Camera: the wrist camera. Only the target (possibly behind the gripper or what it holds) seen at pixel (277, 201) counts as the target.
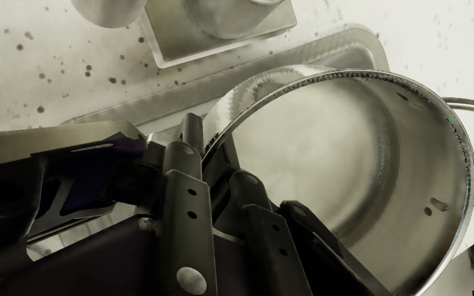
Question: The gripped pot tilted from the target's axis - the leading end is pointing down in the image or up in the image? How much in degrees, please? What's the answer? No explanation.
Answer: up, 21°
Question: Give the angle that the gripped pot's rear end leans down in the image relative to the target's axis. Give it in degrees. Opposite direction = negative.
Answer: 21
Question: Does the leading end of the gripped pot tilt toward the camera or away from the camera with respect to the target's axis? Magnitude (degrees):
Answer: away, 6°
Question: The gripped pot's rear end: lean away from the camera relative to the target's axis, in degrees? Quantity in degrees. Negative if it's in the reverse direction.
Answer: -6
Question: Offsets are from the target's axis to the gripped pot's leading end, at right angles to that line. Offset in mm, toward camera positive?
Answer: 18.6 mm
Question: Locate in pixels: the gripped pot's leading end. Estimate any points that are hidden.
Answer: (288, 167)
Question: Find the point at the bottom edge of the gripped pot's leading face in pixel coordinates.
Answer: (258, 244)
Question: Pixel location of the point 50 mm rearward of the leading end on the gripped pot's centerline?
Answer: (324, 212)
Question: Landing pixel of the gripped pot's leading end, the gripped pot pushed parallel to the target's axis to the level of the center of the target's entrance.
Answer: (260, 163)
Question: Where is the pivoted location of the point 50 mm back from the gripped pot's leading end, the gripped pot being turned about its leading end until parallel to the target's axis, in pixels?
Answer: (346, 176)
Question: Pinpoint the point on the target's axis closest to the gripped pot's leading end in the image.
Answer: (307, 210)
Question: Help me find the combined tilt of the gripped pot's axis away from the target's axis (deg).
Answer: 22°
